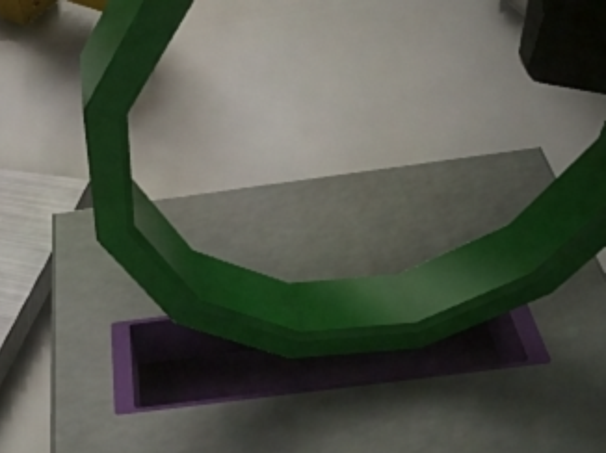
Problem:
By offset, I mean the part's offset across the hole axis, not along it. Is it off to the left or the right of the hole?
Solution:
right
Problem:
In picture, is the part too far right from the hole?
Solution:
Yes
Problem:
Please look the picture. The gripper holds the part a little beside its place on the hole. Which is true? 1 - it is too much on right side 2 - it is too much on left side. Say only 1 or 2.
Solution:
1
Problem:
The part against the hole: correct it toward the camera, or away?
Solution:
away
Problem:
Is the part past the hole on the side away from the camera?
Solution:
No
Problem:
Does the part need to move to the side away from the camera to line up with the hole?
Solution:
Yes
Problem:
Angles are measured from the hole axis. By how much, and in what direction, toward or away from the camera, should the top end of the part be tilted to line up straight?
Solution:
1.8° toward the camera
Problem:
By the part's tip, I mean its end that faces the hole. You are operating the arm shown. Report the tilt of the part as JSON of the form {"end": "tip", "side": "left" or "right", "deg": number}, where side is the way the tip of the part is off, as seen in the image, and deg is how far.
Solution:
{"end": "tip", "side": "left", "deg": 4.8}
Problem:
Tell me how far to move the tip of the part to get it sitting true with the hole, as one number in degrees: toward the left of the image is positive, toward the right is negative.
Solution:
-4.8°
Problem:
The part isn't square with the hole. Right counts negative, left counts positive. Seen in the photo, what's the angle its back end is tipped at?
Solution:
-4.8°
